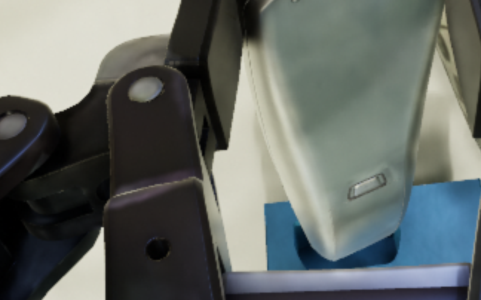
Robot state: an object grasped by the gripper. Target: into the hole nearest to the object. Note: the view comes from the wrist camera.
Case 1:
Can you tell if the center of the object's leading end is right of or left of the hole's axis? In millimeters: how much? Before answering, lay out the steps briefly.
Leading end at (355, 237), hole at (347, 240)
Gap along the axis ≈ 3.0 mm
Pushed straight in, it lands at (356, 241)
Its miss has a component of 8.1 px right
Scale that way ≈ 2.58 px/mm
Offset = 8.1 / 2.58 = 3.1 mm
Answer: Right, 3.1 mm
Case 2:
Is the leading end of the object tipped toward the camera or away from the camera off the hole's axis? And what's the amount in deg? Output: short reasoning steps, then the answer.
If it were straight, the object would be seen about 24° from end-on
It's seen about 19° from end-on
Its tail end leans 24 - 19 = 5° toward the camera, so its leading end points away from the camera
Answer: Away, 5°
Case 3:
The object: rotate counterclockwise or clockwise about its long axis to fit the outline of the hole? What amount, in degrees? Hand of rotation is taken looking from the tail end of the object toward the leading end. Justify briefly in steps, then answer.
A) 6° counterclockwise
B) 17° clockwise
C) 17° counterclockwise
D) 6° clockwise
Across its leading end, its midline runs from (338, 245) to (373, 230)
Matched to the hole, that would run from (337, 240) to (374, 235)
So it's rolled about 17° counterclockwise
Answer: B
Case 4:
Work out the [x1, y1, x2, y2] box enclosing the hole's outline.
[293, 209, 401, 271]
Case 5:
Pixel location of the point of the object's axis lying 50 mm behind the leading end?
(354, 186)
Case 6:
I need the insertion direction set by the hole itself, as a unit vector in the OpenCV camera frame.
[0.04, 0.67, 0.74]
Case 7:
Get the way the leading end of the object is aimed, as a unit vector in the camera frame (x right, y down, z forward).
[0.04, 0.59, 0.81]
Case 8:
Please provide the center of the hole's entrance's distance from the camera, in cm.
27.5 cm
